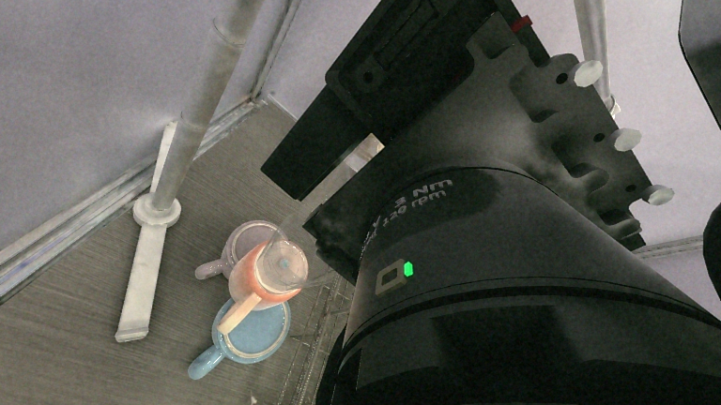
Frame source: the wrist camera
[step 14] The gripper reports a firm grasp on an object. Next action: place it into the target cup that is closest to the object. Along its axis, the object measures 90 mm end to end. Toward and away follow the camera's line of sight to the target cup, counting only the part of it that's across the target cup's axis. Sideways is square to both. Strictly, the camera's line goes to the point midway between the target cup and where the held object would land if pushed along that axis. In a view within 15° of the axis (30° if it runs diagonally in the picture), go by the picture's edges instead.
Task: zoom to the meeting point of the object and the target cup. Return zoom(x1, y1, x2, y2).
zoom(230, 180, 370, 320)
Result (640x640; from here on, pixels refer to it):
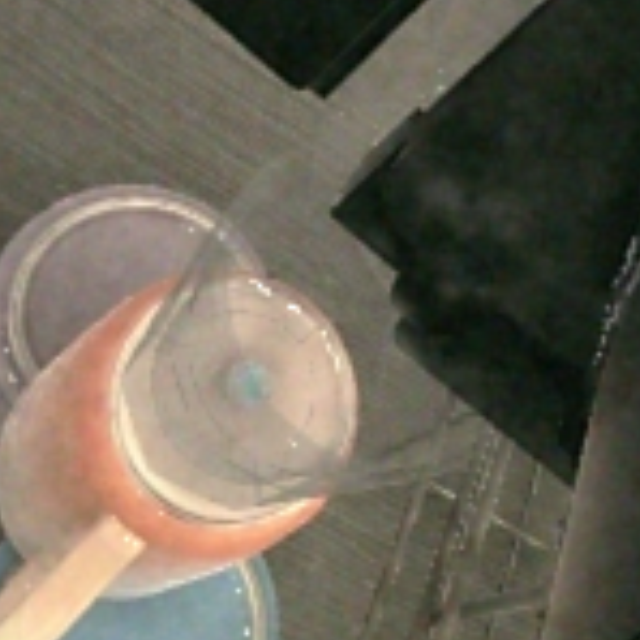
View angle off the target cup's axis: 34°
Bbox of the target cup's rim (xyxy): [230, 144, 525, 463]
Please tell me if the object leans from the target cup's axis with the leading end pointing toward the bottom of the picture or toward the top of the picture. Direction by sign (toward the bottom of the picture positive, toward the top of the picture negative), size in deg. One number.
-1
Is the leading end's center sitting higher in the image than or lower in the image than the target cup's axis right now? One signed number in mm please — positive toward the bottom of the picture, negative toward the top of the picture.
-7.5
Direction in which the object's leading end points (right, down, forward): [-0.62, 0.39, 0.68]
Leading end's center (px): (446, 219)
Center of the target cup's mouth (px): (391, 295)
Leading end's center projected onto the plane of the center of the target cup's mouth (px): (374, 267)
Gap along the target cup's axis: 32.1 mm
